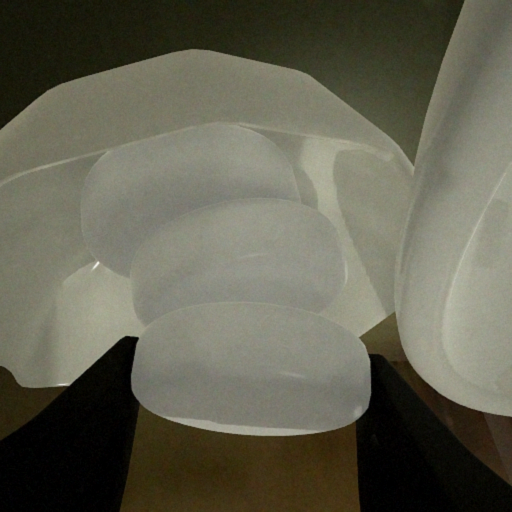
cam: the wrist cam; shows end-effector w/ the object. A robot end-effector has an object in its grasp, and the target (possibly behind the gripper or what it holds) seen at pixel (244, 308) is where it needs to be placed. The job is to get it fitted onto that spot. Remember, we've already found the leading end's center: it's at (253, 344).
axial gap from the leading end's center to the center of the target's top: 7.9 mm
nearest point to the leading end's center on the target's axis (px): (251, 345)
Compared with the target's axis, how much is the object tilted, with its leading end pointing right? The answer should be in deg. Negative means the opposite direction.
14
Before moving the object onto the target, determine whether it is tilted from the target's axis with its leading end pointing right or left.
right
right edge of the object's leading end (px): (365, 348)
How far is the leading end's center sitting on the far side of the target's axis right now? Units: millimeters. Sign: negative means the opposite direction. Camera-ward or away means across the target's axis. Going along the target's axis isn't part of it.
-0.2
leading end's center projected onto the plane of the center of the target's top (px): (246, 308)
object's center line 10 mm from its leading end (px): (249, 395)
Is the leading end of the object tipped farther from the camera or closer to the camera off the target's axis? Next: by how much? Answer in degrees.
farther, 1°
